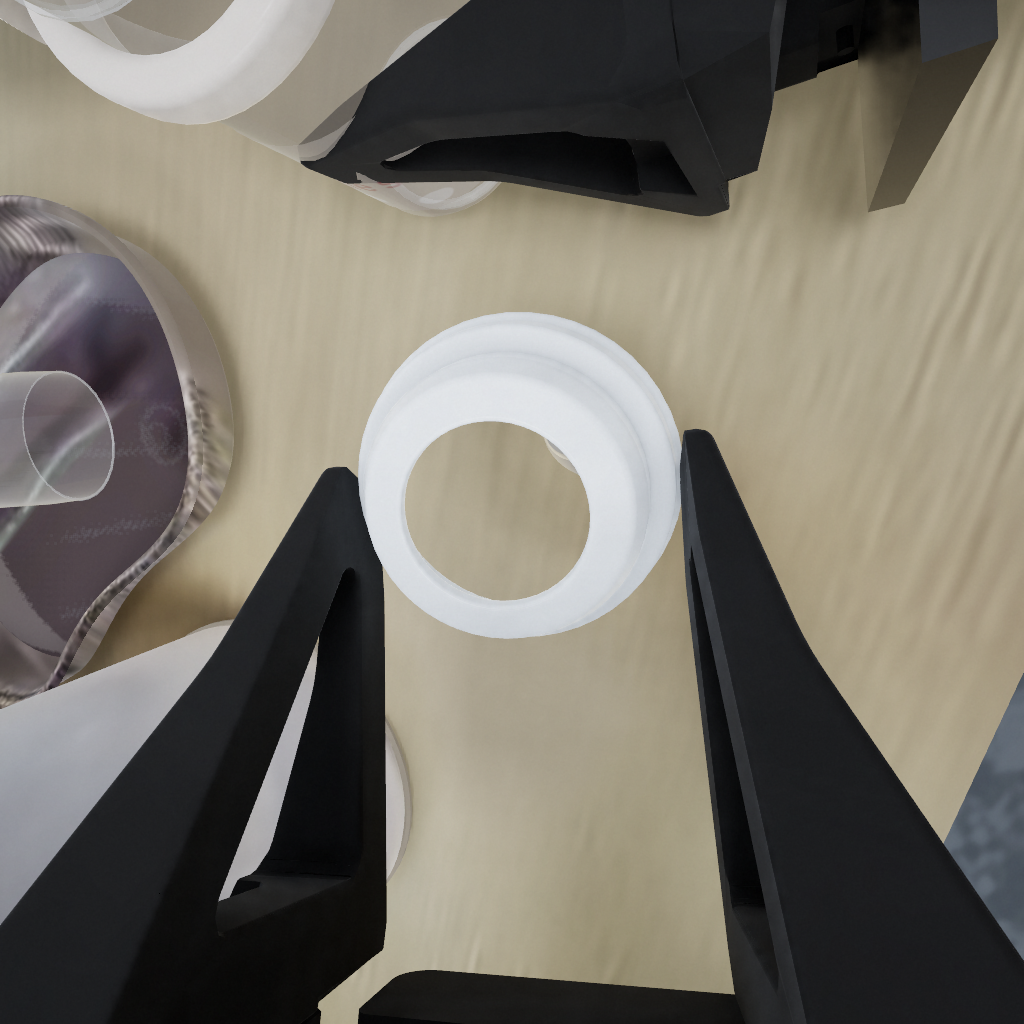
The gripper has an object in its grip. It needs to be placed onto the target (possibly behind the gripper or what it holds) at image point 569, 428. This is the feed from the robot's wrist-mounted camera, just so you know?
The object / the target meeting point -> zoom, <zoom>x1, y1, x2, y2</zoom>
<zoom>190, 260, 700, 770</zoom>
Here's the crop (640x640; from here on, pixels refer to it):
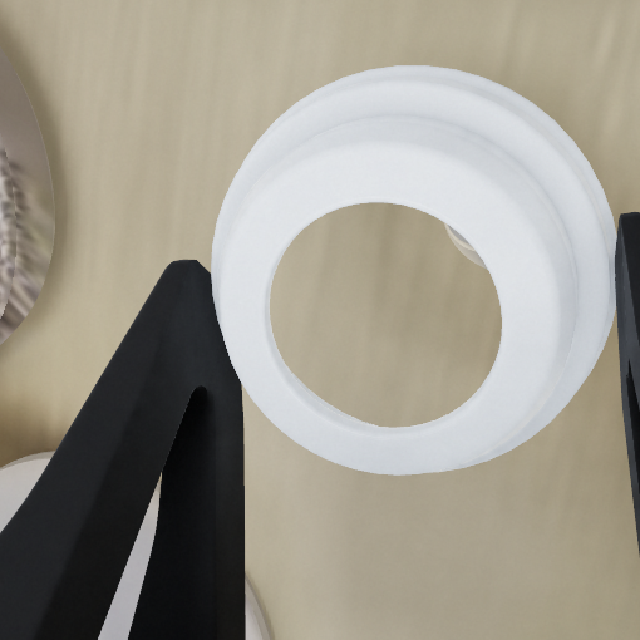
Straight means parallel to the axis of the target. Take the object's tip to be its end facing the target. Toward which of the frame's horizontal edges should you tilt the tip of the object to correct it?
Toward the bottom edge
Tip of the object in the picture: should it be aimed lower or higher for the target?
lower
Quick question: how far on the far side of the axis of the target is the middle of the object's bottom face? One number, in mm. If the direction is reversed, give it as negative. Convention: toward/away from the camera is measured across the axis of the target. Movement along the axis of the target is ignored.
+7
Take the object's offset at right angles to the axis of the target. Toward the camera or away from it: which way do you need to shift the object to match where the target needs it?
Toward
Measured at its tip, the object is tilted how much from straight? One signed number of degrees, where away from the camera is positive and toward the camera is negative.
+9°
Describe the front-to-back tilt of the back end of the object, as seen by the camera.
Leaning toward the camera
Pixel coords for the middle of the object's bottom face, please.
[415, 271]
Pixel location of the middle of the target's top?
[475, 211]
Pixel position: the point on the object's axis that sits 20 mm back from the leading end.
[387, 314]
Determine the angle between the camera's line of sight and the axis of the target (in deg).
16°
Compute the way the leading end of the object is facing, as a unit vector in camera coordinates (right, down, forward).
[0.16, -0.28, 0.95]
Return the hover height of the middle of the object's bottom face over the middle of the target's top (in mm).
11 mm
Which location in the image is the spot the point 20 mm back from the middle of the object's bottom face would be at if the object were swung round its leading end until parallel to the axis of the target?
[352, 296]
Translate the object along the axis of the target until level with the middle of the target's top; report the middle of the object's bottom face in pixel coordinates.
[441, 260]
